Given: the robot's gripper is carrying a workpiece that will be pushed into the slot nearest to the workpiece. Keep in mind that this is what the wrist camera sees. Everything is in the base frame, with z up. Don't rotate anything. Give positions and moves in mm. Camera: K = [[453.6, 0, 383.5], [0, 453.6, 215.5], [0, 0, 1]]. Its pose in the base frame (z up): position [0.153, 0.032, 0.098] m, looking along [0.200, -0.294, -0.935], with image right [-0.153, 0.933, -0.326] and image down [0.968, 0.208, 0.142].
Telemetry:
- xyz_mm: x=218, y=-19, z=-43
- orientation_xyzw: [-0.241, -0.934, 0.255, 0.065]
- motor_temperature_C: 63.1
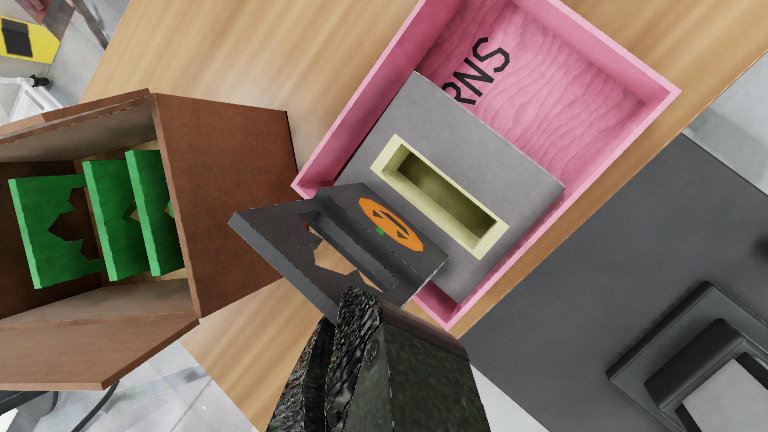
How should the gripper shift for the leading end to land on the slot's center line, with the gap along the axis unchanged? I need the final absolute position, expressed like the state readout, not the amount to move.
x=195, y=0, z=-43
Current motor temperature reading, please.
63.1 C
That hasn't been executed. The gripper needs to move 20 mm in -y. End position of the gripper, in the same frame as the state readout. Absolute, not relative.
x=218, y=-39, z=-43
